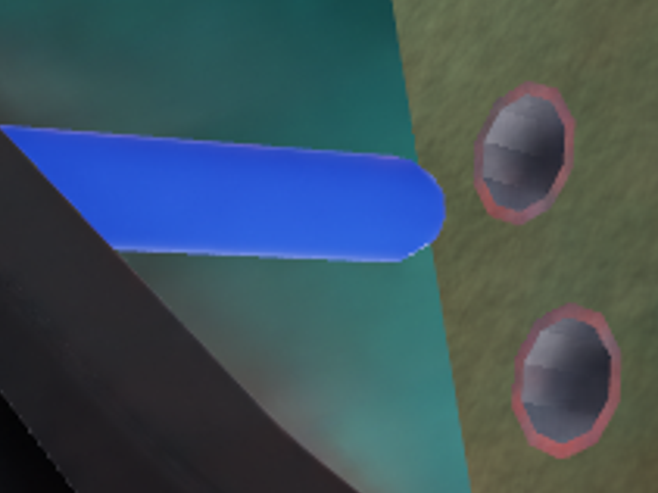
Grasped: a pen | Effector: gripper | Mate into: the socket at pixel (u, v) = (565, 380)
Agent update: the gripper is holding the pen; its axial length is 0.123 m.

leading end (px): (422, 210)
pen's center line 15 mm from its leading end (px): (253, 200)
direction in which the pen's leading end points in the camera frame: [0.82, 0.10, 0.56]
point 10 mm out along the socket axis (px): (469, 360)
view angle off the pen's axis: 53°
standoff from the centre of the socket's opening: 0.0125 m
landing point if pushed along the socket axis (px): (541, 240)

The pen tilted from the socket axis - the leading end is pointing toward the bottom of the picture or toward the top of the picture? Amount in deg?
up, 8°

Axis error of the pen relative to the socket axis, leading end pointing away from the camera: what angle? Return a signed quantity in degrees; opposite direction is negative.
-3

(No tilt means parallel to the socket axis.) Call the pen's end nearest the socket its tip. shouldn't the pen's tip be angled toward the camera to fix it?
no

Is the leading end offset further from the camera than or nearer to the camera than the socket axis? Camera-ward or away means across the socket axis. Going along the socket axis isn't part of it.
further

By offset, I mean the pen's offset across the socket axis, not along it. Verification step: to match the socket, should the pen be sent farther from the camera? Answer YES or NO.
NO
